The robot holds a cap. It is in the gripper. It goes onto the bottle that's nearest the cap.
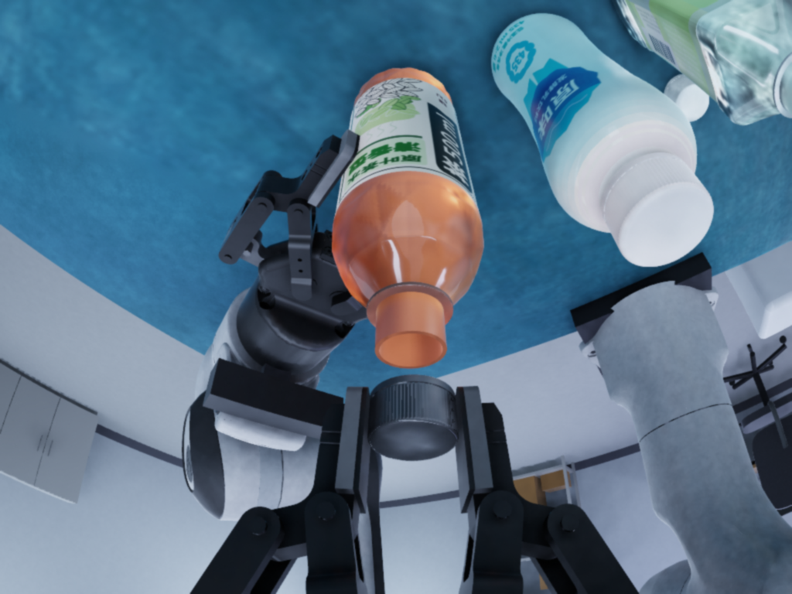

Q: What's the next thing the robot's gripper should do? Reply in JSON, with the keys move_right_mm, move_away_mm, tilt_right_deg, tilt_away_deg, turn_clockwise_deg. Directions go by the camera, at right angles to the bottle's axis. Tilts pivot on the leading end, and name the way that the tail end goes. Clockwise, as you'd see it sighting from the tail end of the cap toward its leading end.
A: {"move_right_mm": -0.1, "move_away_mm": -9.3, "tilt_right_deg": 1, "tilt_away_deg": 9, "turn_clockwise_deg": 0}
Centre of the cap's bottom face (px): (412, 400)
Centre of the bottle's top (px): (411, 351)
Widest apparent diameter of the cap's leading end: 86 px
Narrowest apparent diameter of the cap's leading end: 48 px
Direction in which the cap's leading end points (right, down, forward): [0.01, -0.66, 0.75]
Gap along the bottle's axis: 14.4 mm
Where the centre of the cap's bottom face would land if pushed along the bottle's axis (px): (411, 364)
